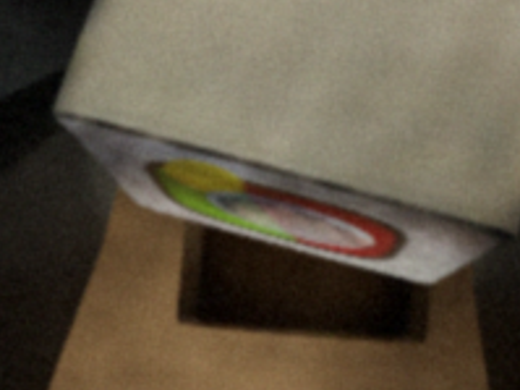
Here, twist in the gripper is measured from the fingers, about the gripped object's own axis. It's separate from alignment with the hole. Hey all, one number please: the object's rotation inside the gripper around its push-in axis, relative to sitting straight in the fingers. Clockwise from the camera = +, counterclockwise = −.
10°
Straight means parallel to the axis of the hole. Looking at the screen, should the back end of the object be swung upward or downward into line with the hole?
downward
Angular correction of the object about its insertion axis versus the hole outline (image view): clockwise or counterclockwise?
counterclockwise
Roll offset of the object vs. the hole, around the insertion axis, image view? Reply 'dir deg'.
cw 11
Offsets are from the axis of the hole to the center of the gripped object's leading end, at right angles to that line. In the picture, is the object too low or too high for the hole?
It's too high in the picture.
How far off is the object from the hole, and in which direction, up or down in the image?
10.7 mm up
